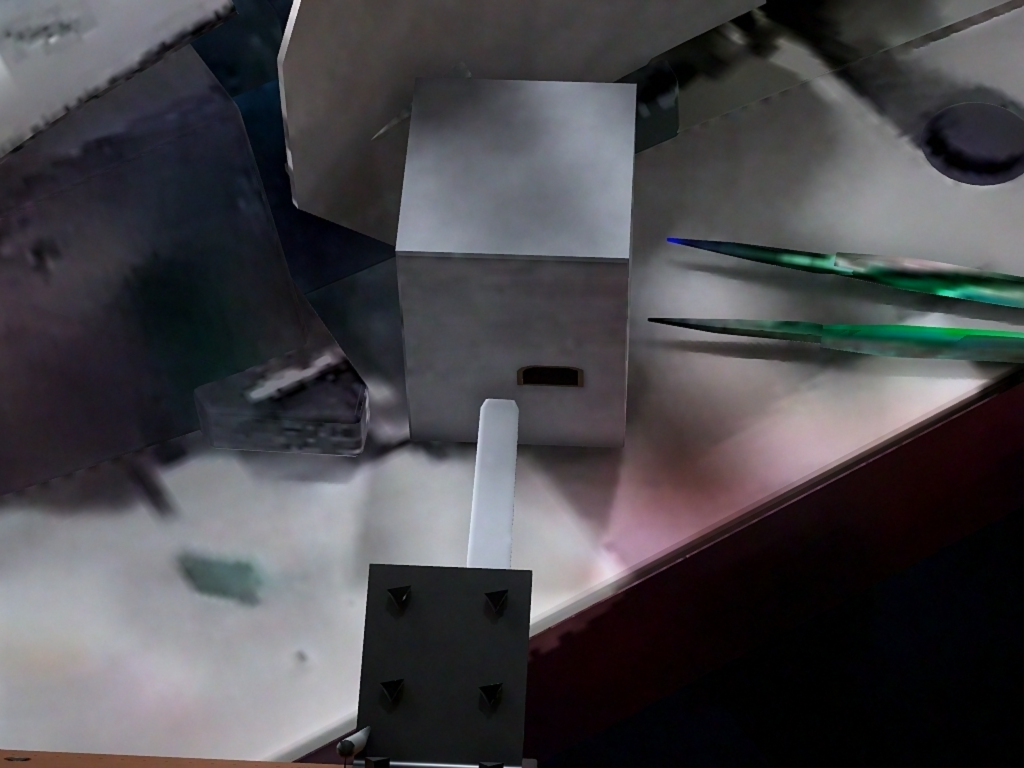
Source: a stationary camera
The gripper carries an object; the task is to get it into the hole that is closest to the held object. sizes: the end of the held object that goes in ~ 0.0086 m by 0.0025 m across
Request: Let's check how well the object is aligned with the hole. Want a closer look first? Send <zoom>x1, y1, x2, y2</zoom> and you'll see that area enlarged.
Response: <zoom>400, 290, 640, 530</zoom>
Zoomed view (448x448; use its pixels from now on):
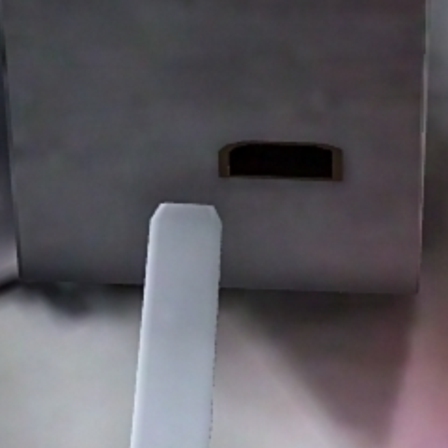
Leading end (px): (187,206)
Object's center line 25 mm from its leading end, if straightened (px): (172,385)
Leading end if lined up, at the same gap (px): (276,220)
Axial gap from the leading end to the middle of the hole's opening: 9 mm
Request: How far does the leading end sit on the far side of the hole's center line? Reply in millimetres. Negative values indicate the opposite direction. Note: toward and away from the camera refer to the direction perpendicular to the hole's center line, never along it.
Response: -1
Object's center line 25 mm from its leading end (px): (174,416)
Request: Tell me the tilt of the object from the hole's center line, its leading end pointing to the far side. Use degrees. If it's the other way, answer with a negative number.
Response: -16
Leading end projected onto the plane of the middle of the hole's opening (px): (192,146)
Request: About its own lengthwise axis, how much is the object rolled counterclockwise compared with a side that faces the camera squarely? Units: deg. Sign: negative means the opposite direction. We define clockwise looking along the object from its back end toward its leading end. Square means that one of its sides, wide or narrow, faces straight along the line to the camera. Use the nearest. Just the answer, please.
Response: 3
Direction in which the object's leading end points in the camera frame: [0.05, -0.92, 0.38]
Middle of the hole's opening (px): (280,160)
